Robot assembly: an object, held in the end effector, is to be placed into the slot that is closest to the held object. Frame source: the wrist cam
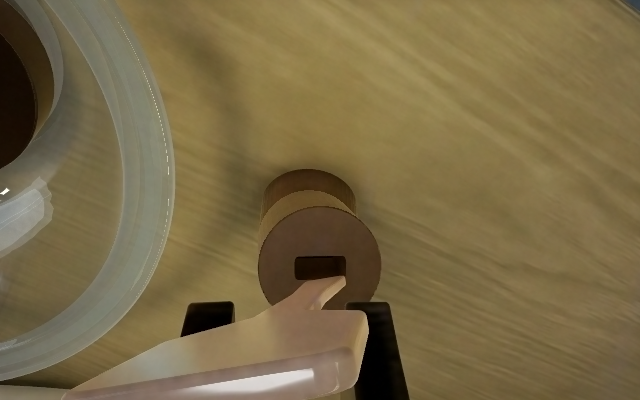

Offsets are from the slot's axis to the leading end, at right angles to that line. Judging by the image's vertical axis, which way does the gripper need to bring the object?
Up

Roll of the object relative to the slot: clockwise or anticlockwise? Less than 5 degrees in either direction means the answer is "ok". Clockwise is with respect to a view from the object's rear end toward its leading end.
Anticlockwise

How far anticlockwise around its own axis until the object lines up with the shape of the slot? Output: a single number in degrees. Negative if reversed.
-9.5

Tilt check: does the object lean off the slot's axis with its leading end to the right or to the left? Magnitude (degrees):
9.1 degrees right

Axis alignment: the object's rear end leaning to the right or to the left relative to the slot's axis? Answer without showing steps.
Left

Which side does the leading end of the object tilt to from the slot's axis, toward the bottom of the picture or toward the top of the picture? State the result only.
Down

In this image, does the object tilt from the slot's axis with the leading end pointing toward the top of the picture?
No

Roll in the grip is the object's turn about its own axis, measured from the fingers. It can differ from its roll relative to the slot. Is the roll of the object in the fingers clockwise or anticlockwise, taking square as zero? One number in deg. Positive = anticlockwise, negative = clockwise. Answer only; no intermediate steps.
9.9

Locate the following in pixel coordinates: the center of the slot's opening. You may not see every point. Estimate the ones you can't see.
(320,267)

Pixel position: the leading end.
(325,283)

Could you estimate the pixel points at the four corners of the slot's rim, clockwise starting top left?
(294,256), (346,255), (346,279), (294,280)

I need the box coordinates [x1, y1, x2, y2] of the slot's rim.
[294, 255, 346, 280]

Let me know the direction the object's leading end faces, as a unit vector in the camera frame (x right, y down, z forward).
[0.07, 0.07, 1.00]

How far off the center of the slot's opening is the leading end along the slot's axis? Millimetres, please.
Can't tell exactly when looking along the axis: probably 6 to 28 mm. A look from the side would settle it.

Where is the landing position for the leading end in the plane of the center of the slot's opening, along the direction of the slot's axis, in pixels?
(320,270)

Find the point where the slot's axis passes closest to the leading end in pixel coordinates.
(325,280)

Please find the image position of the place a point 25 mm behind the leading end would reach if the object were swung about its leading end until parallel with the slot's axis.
(335,307)
